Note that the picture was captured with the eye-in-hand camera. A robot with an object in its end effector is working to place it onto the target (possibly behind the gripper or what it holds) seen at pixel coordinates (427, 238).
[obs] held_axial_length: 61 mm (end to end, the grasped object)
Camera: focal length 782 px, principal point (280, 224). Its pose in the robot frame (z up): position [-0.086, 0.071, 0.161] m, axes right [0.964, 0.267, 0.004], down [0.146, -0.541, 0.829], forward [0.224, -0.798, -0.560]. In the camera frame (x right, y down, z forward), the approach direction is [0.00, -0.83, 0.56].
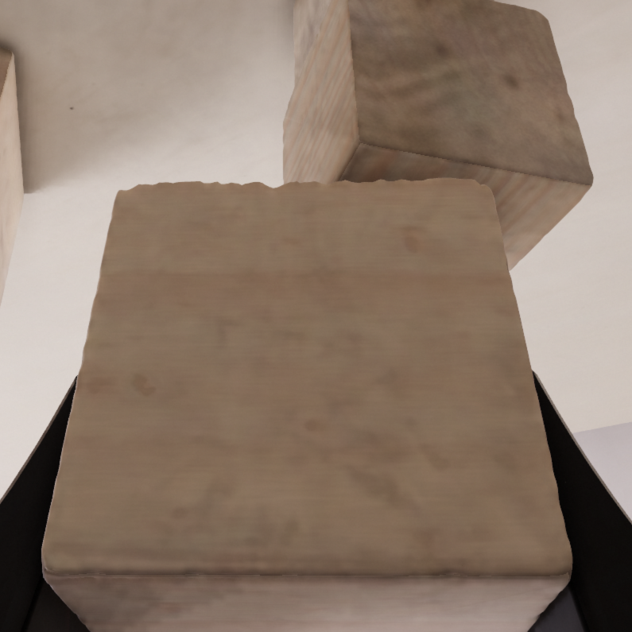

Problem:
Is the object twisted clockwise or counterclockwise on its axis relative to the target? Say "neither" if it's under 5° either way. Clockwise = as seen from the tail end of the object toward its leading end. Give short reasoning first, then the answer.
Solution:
Across its leading end, its midline runs from (144, 289) to (464, 286)
Matched to the target, that would run from (144, 260) to (450, 313)
So it's rolled about 18° counterclockwise
=> Counterclockwise
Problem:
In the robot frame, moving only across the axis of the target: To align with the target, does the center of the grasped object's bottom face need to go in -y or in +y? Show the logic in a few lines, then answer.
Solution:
Move right ≈ 25.2 mm, along [0.92, 0.39, 0.00]
Move away from the camera ≈ 9.8 mm, along [0.39, -0.92, 0.00]
y: 25.2 × 0.39 + 9.8 × -0.92 = 0.8 mm
=> +y
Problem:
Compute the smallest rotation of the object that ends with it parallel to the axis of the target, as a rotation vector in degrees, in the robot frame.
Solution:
[6, 3, 0]
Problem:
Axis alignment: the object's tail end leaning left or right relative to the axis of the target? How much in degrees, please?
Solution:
0°
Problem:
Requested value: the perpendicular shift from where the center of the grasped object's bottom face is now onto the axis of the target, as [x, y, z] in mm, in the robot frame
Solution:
[27.0, 0.9, 0.0]
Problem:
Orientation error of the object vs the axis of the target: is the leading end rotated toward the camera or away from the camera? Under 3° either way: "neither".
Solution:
Away
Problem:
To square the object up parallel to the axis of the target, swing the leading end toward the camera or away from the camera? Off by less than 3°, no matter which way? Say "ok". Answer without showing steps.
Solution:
Toward
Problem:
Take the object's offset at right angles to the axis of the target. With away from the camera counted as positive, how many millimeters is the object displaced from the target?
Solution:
-9.8 mm
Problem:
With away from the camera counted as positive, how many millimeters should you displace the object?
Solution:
9.8 mm
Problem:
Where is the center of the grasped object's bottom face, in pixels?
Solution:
(303, 287)
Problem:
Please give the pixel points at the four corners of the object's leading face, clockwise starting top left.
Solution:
(113, 181), (491, 175), (444, 366), (167, 368)
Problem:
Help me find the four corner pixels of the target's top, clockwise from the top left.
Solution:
(357, 144), (600, 187), (477, 306), (282, 280)
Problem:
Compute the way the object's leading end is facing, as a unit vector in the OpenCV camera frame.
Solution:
[0.01, -0.76, 0.64]
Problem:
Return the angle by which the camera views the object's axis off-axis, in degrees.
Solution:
54°
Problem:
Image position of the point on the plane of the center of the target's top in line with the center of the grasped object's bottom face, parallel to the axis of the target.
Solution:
(301, 221)
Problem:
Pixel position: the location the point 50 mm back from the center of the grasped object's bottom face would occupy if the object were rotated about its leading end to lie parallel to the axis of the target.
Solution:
(309, 570)
